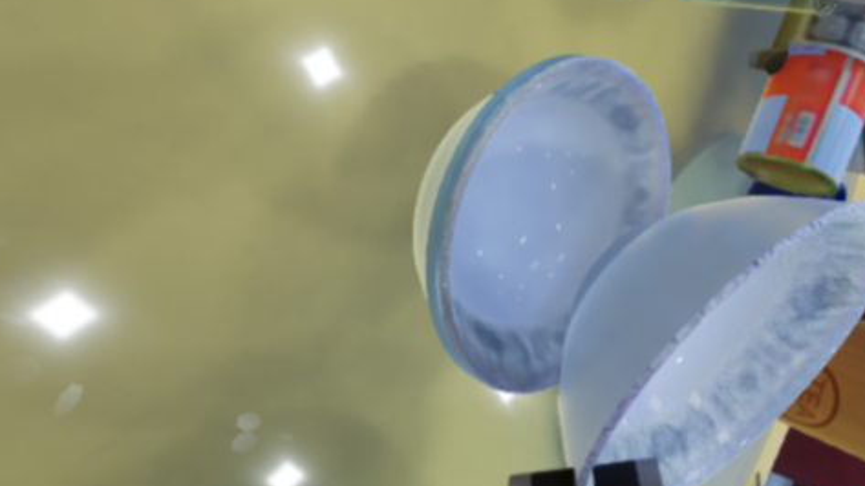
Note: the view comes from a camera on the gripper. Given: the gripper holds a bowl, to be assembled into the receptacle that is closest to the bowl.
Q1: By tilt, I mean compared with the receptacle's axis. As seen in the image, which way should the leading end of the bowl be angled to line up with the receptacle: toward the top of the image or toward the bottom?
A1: bottom

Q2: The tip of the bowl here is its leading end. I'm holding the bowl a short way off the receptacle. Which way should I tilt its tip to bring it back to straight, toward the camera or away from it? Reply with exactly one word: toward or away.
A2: toward

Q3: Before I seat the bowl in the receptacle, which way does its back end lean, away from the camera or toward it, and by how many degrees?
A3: Toward the camera, by 5 degrees.

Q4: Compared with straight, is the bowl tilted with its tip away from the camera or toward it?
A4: It's tilted with its tip away from the camera.

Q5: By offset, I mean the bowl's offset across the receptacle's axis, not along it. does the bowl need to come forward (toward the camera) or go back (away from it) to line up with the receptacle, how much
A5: forward, 2.7 mm

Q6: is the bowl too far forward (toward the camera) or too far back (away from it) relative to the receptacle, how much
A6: too far back, 2.7 mm

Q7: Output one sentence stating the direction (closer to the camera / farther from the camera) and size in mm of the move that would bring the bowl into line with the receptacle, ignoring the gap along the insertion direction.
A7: Move it 2.7 mm closer to the camera.

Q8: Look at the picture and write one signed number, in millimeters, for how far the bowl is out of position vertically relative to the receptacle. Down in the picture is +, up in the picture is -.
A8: +8.4 mm
